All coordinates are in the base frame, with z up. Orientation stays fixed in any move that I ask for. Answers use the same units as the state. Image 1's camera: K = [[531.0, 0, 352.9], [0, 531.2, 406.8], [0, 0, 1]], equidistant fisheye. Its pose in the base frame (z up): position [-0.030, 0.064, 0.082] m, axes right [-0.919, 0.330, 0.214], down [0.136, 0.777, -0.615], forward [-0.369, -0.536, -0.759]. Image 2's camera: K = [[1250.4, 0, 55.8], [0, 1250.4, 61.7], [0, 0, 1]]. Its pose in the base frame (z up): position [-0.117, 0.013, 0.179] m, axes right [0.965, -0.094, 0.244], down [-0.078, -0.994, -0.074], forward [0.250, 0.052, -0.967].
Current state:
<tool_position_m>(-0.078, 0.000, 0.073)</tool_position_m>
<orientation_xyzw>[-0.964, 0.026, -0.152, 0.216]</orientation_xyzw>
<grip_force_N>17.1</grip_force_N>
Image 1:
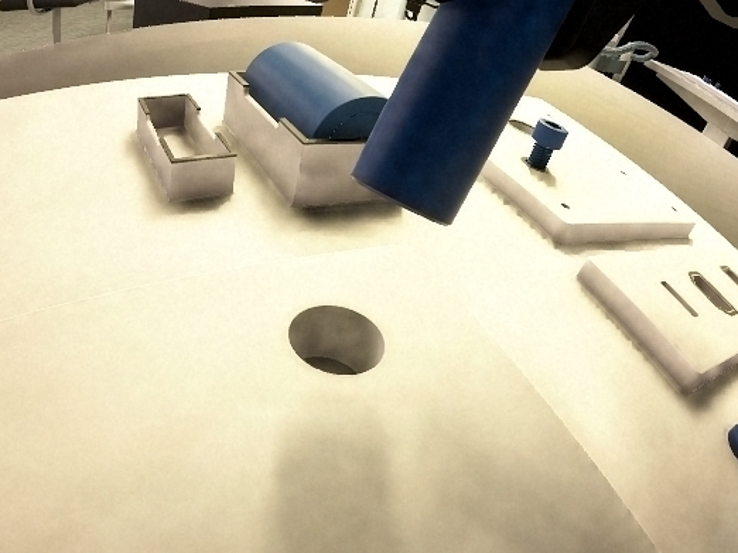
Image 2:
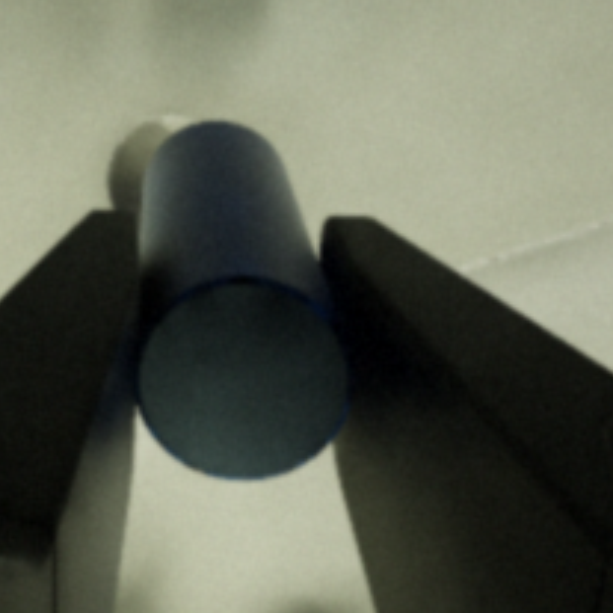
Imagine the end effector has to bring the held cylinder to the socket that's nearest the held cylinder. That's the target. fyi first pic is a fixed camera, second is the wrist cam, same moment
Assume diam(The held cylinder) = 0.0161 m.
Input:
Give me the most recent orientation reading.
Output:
[-0.964, 0.026, -0.152, 0.216]
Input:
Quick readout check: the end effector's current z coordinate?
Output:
0.073
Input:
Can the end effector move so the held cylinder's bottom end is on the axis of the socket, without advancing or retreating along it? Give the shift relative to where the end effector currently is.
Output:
(0.004, 0.000, 0.000)
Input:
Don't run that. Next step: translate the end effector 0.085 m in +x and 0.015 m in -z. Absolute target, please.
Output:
(0.007, 0.000, 0.058)
